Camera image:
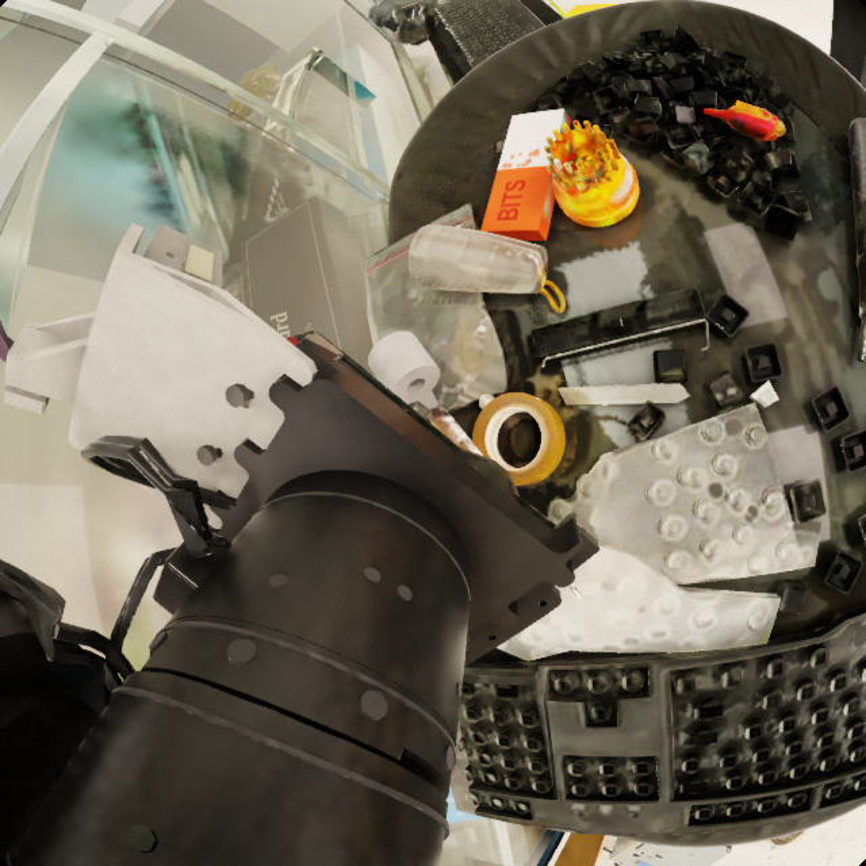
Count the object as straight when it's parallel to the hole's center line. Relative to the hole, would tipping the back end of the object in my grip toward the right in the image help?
No

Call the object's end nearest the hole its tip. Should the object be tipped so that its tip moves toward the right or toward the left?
Its tip should move toward the right.

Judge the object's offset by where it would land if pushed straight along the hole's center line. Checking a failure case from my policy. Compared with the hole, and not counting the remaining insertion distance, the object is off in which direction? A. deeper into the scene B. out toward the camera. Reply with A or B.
B
